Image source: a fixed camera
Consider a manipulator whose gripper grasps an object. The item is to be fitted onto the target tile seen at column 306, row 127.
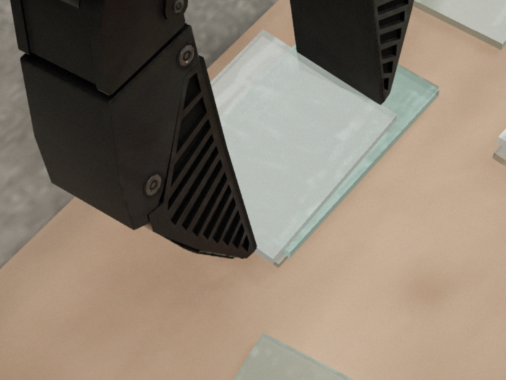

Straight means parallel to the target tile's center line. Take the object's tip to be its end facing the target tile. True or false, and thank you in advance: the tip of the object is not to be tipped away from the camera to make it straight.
True

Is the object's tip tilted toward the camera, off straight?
No.

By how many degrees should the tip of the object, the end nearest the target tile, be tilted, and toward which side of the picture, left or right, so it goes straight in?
4° to the right

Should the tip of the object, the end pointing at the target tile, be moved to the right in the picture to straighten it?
Yes

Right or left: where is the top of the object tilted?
right

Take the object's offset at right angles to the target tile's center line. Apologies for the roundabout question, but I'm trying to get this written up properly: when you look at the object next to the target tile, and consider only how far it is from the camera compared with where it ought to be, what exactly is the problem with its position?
It's too close to the camera

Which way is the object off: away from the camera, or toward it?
toward

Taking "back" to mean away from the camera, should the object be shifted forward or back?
back

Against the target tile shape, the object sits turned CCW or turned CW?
CCW

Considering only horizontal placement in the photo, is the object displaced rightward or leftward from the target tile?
It's displaced leftward.

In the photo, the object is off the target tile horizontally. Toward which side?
The left side

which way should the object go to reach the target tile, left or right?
right
